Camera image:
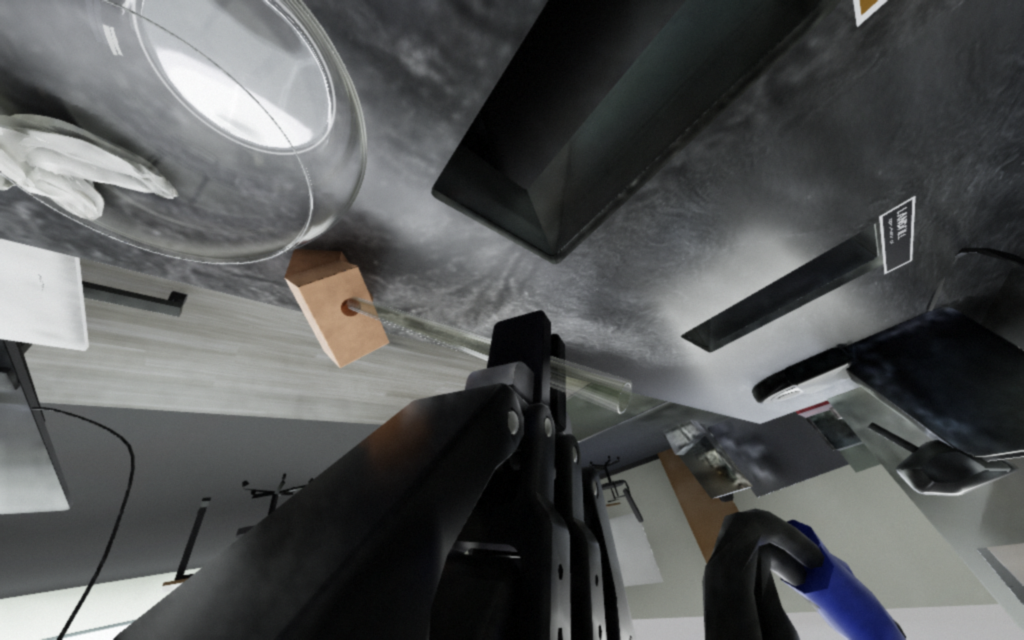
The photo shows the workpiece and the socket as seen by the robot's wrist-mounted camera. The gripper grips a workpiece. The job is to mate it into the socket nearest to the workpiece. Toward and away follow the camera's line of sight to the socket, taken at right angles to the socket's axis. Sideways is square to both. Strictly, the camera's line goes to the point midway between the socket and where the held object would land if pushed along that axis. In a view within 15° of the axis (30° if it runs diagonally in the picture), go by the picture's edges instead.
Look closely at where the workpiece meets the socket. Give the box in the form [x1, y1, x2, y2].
[300, 240, 400, 340]
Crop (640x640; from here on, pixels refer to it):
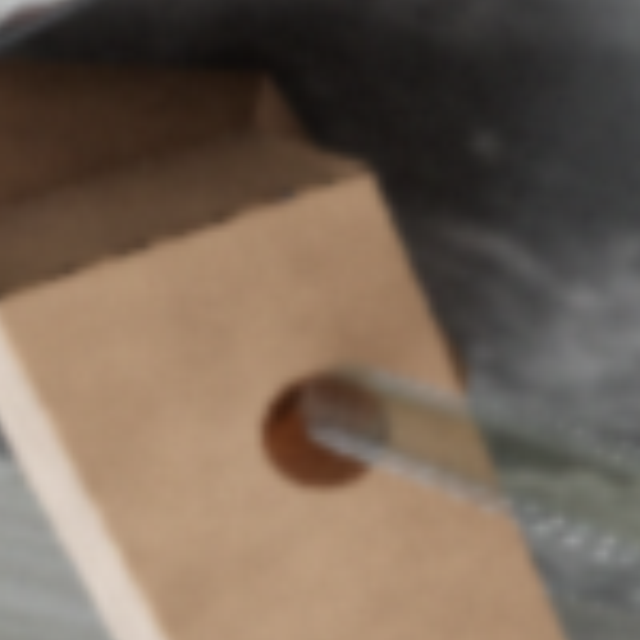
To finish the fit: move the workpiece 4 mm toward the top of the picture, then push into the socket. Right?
No. That move goes the wrong way. Tilt the workpiece's tail end 4 deg toward the bottom of the picture, pivoting on its leading end. Shift the workpiece 4 mm toward the bottom of the picture. Then guide it straight in.
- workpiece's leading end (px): (344, 405)
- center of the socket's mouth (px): (327, 431)
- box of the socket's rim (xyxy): [261, 372, 389, 489]
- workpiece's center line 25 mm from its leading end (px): (431, 435)
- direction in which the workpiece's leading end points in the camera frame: [-0.72, -0.17, 0.67]
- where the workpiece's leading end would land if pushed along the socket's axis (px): (341, 403)
